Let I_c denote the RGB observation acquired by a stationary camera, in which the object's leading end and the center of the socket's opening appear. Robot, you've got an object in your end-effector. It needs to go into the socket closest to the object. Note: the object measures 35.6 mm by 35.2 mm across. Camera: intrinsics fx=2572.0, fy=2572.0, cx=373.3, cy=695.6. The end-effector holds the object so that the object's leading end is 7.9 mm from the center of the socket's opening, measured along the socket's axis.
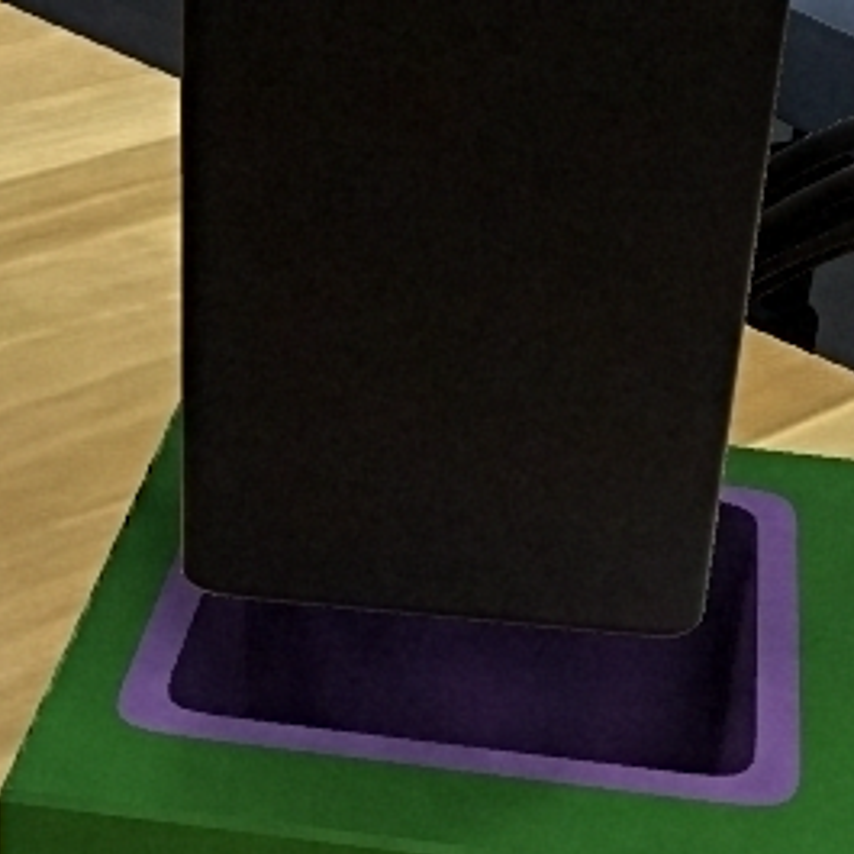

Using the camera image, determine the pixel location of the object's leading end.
(457, 495)
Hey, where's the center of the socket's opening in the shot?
(482, 599)
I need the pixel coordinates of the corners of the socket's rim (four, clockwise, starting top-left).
(258, 448), (759, 505), (755, 782), (157, 708)
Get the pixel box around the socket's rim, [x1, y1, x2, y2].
[157, 448, 759, 782]
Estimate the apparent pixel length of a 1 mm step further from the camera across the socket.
6.7
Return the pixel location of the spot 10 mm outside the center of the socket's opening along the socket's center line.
(494, 478)
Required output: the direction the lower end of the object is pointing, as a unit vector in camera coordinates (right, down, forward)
[-0.04, 0.81, 0.58]
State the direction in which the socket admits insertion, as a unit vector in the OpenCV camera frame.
[-0.06, 0.84, 0.53]
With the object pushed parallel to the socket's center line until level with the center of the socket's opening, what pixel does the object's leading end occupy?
(449, 589)
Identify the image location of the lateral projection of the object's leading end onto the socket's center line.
(491, 503)
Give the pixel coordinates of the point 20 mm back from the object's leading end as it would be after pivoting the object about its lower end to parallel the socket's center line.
(479, 235)
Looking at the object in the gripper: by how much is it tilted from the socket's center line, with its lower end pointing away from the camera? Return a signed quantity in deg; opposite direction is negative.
4
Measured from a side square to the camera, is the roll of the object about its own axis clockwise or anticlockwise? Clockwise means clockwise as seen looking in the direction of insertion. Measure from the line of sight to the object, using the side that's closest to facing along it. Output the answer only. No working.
Clockwise
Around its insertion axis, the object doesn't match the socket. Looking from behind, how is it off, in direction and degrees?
Counter-clockwise by 2°
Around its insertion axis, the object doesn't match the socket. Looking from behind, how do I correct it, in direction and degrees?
Clockwise by 2°
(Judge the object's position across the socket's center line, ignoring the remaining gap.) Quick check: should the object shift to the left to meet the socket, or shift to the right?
It should shift to the right.
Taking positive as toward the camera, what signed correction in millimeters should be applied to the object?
+0.9 mm
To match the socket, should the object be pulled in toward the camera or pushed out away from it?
Pulled in
